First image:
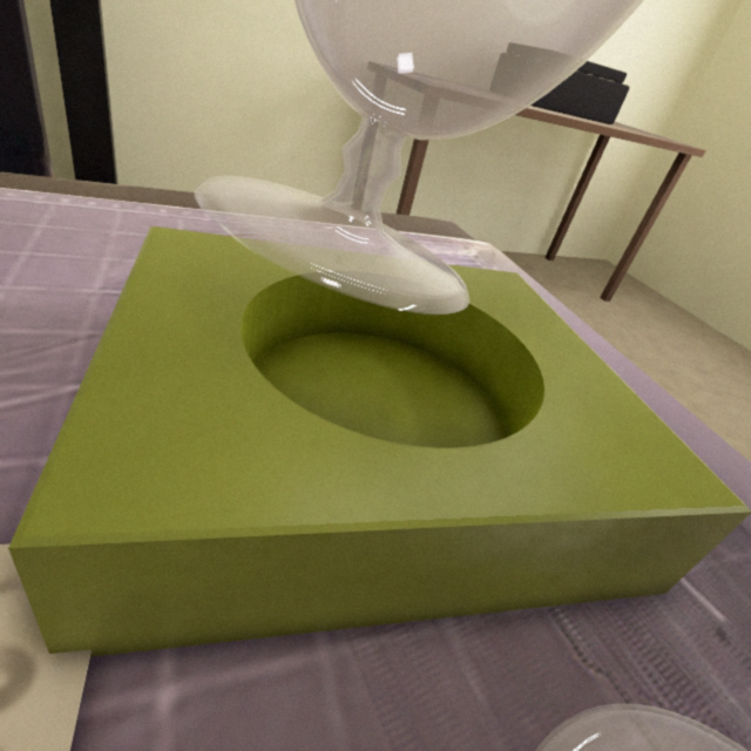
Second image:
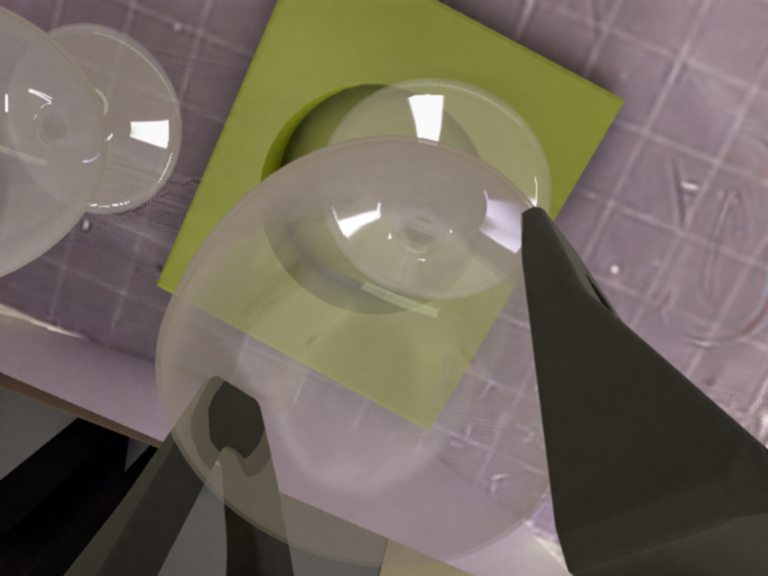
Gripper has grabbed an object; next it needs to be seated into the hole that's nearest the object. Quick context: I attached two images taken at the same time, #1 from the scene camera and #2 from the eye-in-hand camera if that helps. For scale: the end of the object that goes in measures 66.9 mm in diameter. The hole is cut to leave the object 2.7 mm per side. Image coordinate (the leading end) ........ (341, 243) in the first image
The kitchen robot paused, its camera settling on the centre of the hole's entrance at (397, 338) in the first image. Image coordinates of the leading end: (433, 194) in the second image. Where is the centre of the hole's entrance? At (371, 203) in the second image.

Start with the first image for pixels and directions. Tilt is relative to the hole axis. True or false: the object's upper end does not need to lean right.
true
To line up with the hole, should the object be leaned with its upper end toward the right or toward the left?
Its upper end should be leaned toward the left.
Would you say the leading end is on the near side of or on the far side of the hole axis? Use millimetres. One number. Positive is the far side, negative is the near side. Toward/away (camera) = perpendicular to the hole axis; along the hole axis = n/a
+11
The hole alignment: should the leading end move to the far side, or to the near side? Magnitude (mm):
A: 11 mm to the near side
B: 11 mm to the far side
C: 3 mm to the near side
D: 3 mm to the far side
A
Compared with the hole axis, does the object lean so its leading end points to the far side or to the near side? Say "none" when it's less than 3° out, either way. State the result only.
Near side
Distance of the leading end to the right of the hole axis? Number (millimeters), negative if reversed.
-18
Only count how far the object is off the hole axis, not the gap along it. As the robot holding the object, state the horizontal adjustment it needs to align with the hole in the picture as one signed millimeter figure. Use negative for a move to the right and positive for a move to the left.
-18 mm
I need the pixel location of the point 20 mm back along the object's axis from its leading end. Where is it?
(372, 158)
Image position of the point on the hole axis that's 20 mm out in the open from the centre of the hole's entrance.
(419, 261)
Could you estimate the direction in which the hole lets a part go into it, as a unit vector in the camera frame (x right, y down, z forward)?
[-0.21, 0.79, 0.57]
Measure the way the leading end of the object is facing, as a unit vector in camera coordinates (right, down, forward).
[-0.38, 0.81, 0.46]
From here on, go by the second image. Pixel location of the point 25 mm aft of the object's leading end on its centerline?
(421, 228)
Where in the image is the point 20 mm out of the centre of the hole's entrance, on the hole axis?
(360, 215)
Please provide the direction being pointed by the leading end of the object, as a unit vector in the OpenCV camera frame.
[0.17, -0.45, 0.88]
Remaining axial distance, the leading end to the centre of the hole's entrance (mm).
16 mm
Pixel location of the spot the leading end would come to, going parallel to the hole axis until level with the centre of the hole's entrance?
(437, 187)
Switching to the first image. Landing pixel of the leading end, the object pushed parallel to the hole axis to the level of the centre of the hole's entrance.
(330, 301)
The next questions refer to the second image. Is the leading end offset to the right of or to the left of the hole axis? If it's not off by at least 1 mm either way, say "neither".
Right
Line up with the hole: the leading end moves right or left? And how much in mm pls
Left, 20 mm
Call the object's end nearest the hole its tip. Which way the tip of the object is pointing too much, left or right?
It points too much to the right.
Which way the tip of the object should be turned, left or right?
It should be turned to the left.
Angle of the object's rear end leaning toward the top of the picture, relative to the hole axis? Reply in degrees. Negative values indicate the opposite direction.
-11
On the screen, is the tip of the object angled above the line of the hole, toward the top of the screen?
Yes
